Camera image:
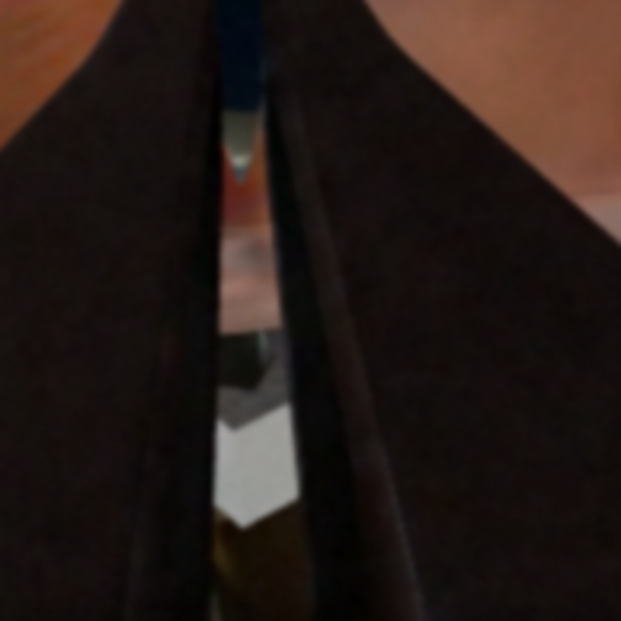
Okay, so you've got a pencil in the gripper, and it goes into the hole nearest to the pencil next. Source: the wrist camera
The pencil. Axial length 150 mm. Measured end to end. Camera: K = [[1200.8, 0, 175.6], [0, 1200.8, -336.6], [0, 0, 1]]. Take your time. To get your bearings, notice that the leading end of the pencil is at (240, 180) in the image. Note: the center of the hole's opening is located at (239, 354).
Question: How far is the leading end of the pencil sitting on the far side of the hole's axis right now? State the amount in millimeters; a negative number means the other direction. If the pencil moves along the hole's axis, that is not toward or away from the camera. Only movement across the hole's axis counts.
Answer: -1.7
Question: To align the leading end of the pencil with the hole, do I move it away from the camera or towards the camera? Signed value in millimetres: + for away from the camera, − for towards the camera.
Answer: 1.7
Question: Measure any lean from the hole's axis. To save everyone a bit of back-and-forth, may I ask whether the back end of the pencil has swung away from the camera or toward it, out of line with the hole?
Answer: Away
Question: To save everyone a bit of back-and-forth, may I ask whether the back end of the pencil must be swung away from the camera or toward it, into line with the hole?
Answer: Toward
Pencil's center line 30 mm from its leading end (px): (238, 10)
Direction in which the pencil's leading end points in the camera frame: [0.04, 0.79, 0.61]
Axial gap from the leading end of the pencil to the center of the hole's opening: 54.3 mm
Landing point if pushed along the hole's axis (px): (252, 366)
